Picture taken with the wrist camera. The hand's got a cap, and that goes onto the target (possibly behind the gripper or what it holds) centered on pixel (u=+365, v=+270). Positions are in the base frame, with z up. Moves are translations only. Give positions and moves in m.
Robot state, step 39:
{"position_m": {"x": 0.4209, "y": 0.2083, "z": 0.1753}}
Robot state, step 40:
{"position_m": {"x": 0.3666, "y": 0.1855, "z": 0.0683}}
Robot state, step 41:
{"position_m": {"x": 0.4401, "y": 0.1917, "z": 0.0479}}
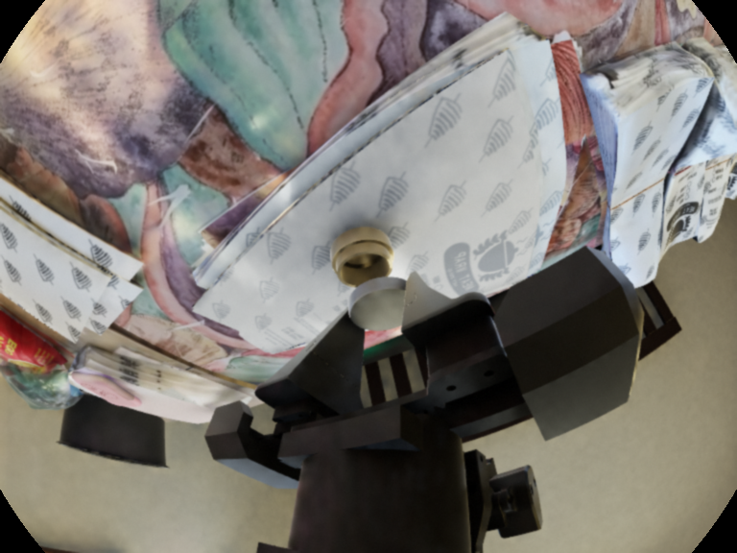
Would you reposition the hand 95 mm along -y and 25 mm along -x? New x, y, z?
{"x": 0.4151, "y": 0.0967, "z": 0.0479}
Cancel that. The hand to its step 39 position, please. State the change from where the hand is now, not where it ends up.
{"x": -0.0192, "y": 0.0166, "z": 0.1274}
